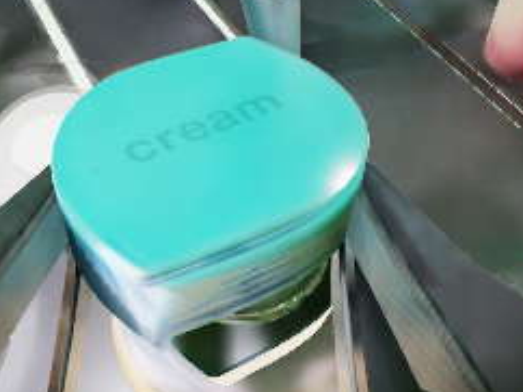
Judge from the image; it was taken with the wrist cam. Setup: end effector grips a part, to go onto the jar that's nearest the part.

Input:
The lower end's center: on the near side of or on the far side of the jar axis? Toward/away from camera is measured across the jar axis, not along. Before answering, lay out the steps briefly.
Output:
Lower end at (210, 195), jar at (241, 232)
Gap along the axis ≈ 24.6 mm
Pushed straight on, it lands at (223, 246)
Its miss has a component of 11.1 px to the near side
Scale that way ≈ 4.44 px/mm
Offset = 11.1 / 4.44 = 2.5 mm
Answer: Near side

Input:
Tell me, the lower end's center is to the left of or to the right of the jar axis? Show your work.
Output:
Lower end at (210, 195), jar at (241, 232)
Gap along the axis ≈ 24.6 mm
Pushed straight on, it lands at (223, 246)
Its miss has a component of 20.8 px left
Scale that way ≈ 4.89 px/mm
Offset = 20.8 / 4.89 = 4.3 mm
Answer: Left

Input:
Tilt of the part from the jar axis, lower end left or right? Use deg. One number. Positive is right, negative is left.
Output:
-7

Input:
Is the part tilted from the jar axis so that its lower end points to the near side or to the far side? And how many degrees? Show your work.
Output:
Lower end at (210, 195)
10 mm back along its center line: (209, 150)
If it were straight, that would be at (204, 166)
The difference has a component of 17.1 px to the far side
At about 5.48 px/mm, that's 17.1 / 5.48 = 3.1 mm
Its top leans asin(3.1 / 10) = 18° that way, so its lower end points to the near side
Answer: 18° to the near side

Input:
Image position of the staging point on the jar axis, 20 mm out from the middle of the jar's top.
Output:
(234, 189)

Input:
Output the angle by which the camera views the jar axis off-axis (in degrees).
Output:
23
